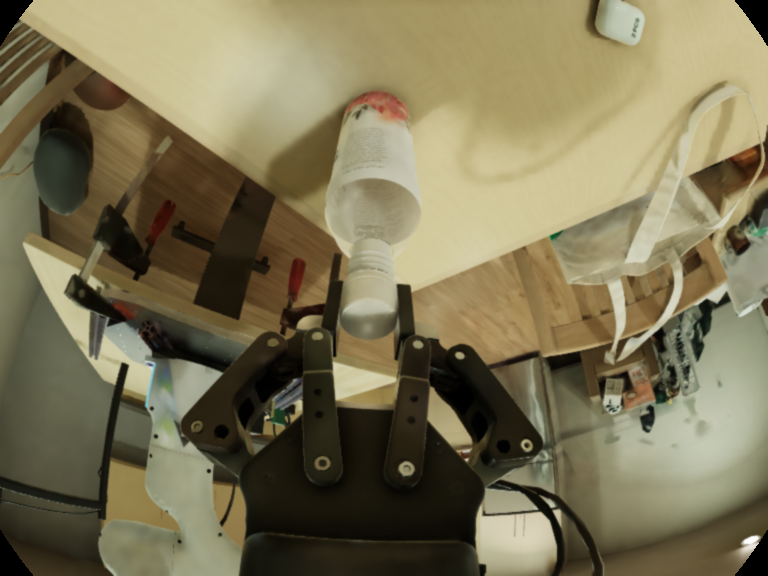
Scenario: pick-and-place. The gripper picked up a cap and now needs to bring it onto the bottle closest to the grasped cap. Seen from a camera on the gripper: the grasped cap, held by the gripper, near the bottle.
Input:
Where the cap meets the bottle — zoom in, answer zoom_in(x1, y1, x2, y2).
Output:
zoom_in(310, 240, 430, 360)
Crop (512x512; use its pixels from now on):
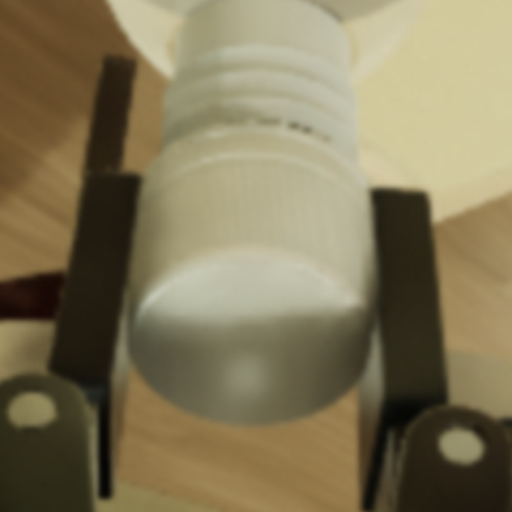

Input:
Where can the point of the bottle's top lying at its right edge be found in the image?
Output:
x=353, y=179

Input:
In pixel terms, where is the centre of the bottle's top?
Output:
x=258, y=175

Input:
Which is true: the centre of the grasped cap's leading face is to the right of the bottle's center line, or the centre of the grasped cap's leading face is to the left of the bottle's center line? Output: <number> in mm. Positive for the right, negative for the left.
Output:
0

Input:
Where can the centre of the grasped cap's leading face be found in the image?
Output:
x=255, y=221

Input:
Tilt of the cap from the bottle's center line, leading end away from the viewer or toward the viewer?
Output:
Away

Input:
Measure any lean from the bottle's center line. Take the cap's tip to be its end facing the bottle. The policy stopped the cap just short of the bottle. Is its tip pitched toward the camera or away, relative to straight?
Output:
Its tip is pitched away from the camera.

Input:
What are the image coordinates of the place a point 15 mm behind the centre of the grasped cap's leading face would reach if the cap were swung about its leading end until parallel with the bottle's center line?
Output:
x=251, y=323

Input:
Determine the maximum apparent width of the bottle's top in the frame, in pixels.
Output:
188

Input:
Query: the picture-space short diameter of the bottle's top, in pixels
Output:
106

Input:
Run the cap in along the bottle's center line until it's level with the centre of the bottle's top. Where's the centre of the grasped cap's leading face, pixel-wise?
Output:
x=256, y=178

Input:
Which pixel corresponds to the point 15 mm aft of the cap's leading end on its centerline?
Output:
x=251, y=299

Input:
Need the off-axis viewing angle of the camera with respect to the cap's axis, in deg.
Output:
39

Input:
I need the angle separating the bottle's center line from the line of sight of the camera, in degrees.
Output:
56

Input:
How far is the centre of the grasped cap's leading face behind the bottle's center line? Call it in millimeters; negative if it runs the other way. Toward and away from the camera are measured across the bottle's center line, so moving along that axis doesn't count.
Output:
1

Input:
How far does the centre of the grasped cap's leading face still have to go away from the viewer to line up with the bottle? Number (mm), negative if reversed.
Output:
-1

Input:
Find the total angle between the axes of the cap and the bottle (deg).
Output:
18
